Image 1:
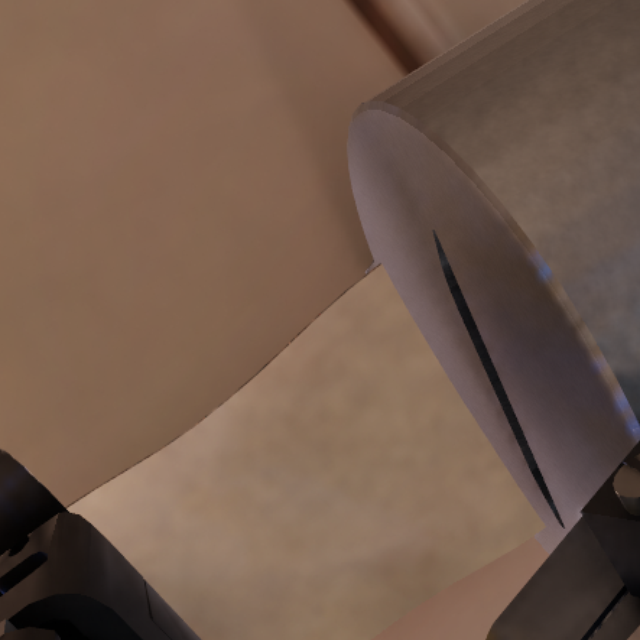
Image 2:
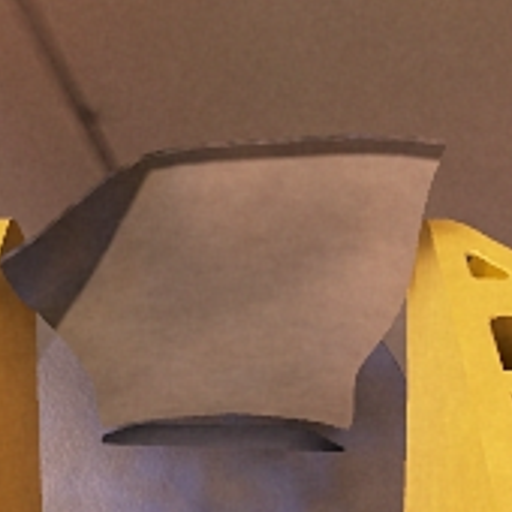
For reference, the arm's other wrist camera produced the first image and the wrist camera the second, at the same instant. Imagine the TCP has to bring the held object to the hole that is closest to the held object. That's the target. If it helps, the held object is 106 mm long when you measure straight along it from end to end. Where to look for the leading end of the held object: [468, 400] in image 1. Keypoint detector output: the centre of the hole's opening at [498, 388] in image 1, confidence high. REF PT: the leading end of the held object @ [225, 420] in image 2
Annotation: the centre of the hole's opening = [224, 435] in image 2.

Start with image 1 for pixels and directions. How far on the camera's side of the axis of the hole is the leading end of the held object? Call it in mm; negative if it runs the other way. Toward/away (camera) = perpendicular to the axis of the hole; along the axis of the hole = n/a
-2.1
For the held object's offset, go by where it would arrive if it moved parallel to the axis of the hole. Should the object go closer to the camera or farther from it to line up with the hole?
Closer
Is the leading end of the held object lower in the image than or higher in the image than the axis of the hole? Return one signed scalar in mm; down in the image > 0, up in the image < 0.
-0.9
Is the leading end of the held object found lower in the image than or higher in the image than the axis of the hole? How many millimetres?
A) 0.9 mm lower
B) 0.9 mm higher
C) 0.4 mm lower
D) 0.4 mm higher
B
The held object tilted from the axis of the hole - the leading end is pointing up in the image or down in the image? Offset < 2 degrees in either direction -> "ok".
up
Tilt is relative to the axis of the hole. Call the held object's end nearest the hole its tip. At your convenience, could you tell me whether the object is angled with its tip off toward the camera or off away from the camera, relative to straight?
Toward
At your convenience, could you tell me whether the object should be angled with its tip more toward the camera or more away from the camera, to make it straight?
Away
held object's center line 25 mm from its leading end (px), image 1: [345, 489]
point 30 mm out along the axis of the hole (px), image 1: [340, 483]
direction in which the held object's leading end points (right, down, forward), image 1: [0.81, -0.59, -0.08]
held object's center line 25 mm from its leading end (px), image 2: [226, 384]
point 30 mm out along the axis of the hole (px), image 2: [238, 394]
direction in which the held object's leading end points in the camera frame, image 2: [0.00, 0.35, 0.94]
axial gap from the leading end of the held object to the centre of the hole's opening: 4.7 mm
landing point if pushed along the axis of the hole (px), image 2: [223, 426]
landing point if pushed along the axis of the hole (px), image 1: [492, 385]
